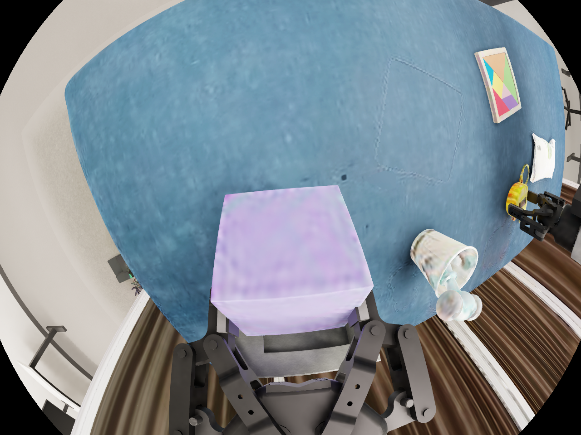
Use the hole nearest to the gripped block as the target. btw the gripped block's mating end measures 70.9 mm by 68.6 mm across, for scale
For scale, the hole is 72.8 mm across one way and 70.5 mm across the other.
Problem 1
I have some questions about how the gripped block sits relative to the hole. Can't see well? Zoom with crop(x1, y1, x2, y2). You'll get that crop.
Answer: crop(190, 180, 400, 390)
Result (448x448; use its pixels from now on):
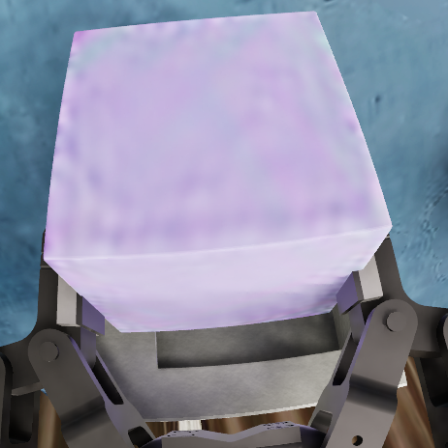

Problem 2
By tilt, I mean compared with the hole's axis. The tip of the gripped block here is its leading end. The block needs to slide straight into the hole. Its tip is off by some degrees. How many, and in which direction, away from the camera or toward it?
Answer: 3 degrees, away from the camera.

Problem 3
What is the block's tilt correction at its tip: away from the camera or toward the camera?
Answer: The tip needs 3° toward the camera.

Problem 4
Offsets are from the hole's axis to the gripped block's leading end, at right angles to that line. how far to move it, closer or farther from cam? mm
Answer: closer, 5 mm

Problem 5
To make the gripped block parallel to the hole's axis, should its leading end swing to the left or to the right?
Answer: Left

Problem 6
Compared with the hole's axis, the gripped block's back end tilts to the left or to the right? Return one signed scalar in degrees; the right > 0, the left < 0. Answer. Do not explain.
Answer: -7

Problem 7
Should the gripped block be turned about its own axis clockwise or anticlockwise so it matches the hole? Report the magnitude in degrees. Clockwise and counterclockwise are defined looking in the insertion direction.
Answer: 0°

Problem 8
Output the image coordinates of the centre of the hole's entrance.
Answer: (249, 271)

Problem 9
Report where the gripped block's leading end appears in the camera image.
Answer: (216, 236)

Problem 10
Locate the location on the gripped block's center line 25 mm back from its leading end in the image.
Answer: (213, 205)

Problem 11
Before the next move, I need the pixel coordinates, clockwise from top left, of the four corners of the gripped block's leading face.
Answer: (122, 165), (296, 149), (330, 313), (120, 333)

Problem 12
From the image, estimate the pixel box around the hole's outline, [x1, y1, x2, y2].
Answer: [150, 187, 357, 368]

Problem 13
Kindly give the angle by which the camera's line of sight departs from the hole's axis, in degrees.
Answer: 21

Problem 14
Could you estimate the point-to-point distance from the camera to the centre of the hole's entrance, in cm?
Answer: 18.0 cm

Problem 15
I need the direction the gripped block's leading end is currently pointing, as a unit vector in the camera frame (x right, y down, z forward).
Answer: [0.05, 0.67, 0.74]

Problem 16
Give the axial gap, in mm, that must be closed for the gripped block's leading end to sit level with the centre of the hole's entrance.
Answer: 12 mm

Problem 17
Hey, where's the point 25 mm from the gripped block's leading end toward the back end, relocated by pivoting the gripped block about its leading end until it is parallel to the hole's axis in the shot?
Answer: (223, 205)

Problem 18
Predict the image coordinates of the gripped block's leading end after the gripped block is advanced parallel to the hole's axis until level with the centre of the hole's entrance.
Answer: (213, 248)
